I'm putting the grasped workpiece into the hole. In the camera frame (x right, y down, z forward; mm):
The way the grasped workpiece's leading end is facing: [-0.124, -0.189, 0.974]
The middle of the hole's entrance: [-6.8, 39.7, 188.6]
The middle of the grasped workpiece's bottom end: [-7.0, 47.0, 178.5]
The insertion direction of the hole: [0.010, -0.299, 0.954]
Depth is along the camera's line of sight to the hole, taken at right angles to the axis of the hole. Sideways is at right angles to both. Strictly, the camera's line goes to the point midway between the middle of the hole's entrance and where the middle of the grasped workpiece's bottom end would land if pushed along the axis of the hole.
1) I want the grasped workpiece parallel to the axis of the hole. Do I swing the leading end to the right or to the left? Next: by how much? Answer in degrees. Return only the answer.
7 degrees right
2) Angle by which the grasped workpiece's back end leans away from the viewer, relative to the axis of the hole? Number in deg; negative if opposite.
-7
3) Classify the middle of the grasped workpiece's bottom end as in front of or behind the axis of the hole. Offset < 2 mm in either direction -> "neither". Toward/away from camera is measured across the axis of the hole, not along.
behind
